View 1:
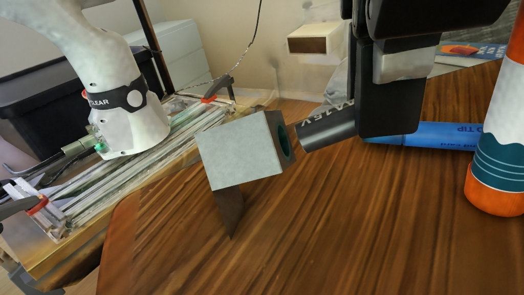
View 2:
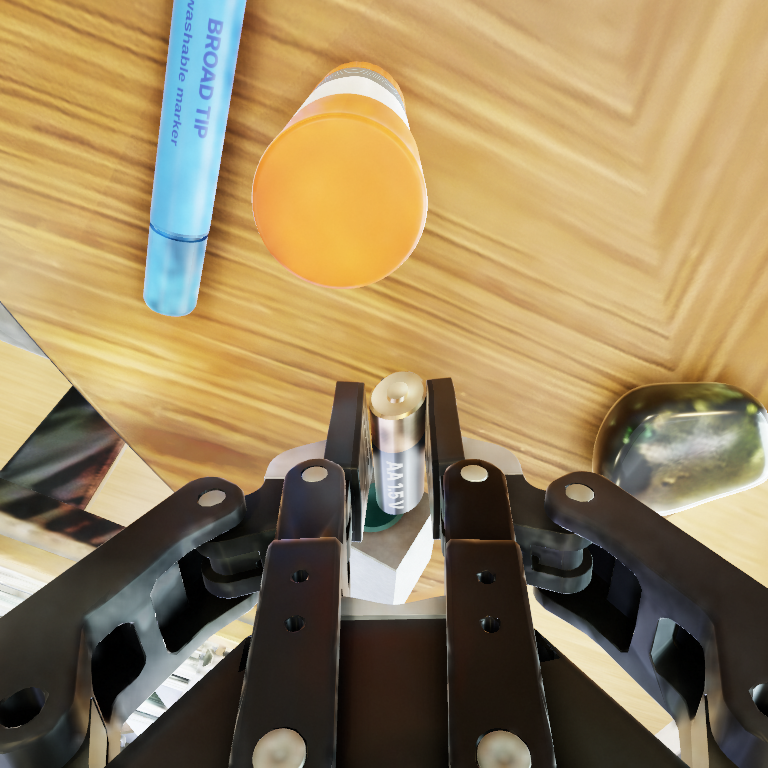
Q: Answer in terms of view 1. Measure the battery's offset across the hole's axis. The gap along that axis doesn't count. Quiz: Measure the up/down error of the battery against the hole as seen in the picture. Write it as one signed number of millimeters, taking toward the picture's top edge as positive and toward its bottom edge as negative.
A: -1.4 mm

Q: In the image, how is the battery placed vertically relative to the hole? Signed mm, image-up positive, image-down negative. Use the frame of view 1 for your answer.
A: -1.4 mm

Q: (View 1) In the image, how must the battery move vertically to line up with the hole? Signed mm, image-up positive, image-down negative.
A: +1.4 mm

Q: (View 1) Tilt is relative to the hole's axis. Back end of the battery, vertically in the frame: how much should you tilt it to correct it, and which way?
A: 5°, down

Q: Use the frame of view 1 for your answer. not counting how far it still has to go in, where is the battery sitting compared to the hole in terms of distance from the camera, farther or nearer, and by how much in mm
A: nearer, 6.8 mm

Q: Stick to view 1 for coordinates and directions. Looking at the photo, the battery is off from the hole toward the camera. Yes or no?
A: Yes

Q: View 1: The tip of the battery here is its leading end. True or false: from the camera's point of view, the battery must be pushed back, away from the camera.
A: True
